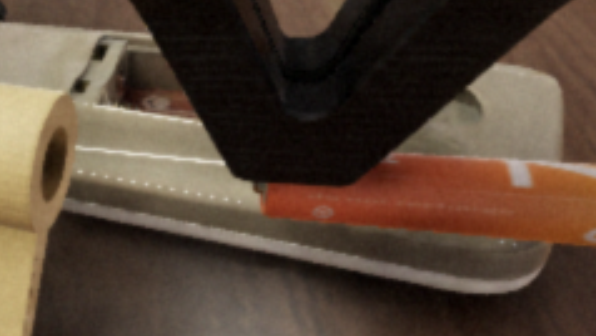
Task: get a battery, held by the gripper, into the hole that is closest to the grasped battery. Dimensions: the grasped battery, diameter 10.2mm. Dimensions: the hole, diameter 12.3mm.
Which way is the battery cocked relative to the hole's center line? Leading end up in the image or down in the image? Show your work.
Leading end at [253, 180]
30 mm back along its center line: [518, 199]
If it were straight, that would be at [527, 226]
The difference has a component of 25.9 px up in the image
At about 7.96 px/mm, that's 25.9 / 7.96 = 3.3 mm
Its tail end leans asin(3.3 / 30) = 6° that way, so its leading end points down in the image
Final answer: Down

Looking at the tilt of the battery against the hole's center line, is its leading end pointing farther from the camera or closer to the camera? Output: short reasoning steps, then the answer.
If it were straight, the battery would be seen about 86° from end-on
It's seen about 96° from end-on
Its tail end leans 96 - 86 = 10° farther from the camera, so its leading end points closer to the camera
Final answer: Closer

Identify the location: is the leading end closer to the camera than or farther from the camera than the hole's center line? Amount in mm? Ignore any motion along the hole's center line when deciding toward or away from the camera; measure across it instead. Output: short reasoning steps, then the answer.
Leading end at [253, 180], hole at [54, 164]
Gap along the axis ≈ 27.4 mm
Pushed straight in, it lands at [62, 147]
Its miss has a component of 4.2 px farther from the camera
Scale that way ≈ 1.74 px/mm
Offset = 4.2 / 1.74 = 2.4 mm
Final answer: Farther, 2.4 mm
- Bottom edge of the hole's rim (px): [47, 202]
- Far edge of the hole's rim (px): [65, 165]
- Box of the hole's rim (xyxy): [41, 125, 67, 202]
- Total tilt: 12°
